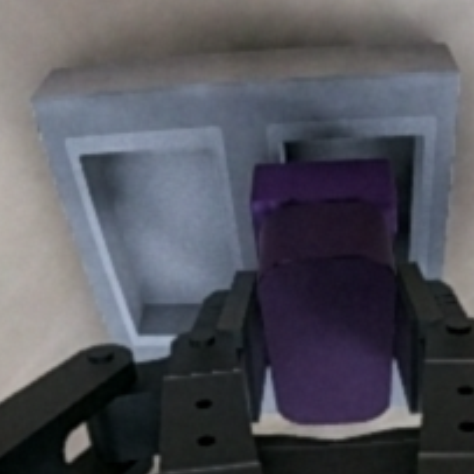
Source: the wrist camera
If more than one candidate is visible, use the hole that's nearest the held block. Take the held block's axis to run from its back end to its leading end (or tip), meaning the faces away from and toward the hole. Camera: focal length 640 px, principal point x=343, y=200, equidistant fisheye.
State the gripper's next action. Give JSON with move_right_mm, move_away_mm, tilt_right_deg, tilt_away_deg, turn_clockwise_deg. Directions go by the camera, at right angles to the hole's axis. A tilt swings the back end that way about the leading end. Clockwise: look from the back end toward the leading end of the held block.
{"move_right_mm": 7.6, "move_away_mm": -2.5, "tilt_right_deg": 0, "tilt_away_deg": -1, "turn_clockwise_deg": -1}
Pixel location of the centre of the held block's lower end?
x=325, y=259
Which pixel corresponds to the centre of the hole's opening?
x=354, y=245
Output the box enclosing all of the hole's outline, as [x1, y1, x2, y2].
[278, 134, 424, 331]
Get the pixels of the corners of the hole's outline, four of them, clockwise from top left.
x=278, y=141, x=424, y=134, x=413, y=325, x=298, y=331
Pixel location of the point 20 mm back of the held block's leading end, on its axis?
x=328, y=316
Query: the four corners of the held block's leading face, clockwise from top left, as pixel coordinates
x=253, y=162, x=390, y=156, x=382, y=334, x=275, y=339
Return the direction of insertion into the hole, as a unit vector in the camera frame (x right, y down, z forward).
[-0.05, -0.59, 0.80]
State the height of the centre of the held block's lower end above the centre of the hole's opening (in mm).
2 mm
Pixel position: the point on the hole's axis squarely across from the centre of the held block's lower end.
x=354, y=249
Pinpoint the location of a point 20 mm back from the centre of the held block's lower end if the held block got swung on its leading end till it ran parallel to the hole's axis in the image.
x=328, y=314
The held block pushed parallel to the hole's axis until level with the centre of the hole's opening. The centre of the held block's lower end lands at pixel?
x=325, y=254
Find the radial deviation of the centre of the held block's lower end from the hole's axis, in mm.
8 mm
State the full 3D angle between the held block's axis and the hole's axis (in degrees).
1.3°
